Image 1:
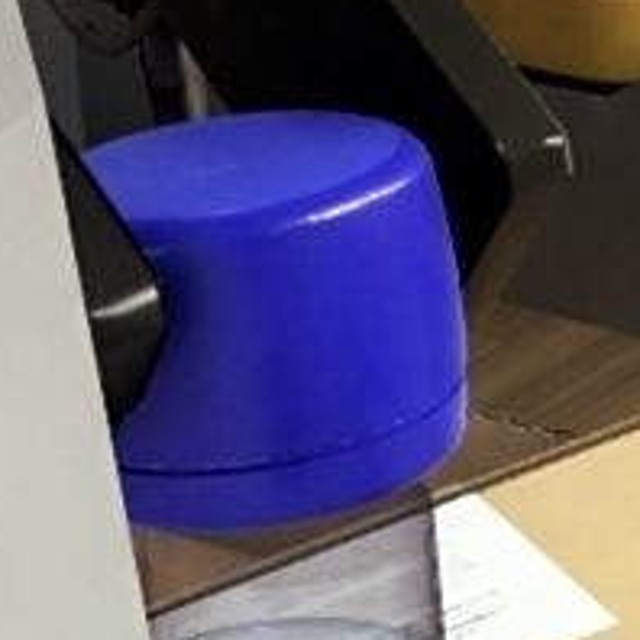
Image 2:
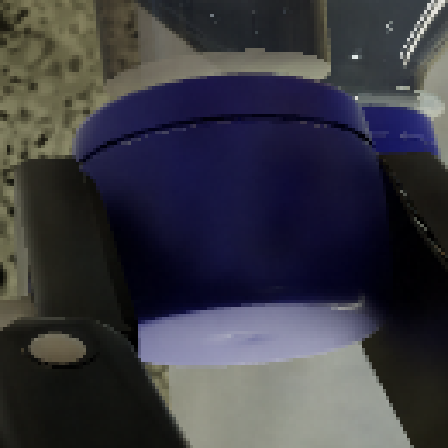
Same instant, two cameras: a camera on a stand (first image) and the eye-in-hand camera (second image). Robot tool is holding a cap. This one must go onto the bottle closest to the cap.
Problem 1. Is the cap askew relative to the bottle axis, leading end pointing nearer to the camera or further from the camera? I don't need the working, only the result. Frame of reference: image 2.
further
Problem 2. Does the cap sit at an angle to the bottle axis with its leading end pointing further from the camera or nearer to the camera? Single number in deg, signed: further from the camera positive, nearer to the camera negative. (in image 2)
7.5
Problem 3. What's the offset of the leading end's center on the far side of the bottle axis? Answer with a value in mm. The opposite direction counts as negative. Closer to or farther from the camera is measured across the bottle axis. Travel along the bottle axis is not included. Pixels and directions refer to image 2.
-0.3
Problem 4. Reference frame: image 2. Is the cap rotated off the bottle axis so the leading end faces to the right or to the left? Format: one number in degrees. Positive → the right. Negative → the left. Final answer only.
-1.0
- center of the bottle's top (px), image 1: (279, 512)
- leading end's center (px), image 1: (267, 456)
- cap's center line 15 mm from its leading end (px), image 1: (235, 256)
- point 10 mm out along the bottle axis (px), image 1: (270, 387)
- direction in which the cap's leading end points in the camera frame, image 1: [0.12, 0.90, 0.43]
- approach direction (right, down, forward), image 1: [0.03, 0.86, 0.52]
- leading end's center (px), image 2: (215, 125)
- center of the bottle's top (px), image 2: (216, 81)
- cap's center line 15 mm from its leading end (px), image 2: (232, 268)
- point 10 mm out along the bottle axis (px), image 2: (225, 177)
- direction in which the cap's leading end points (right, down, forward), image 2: [-0.02, -0.91, 0.41]
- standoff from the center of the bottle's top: 4.7 mm
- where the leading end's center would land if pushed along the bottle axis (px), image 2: (210, 81)
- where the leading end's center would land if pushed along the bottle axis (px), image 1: (271, 514)
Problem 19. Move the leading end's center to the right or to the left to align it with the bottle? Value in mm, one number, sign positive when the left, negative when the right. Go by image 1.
-0.6
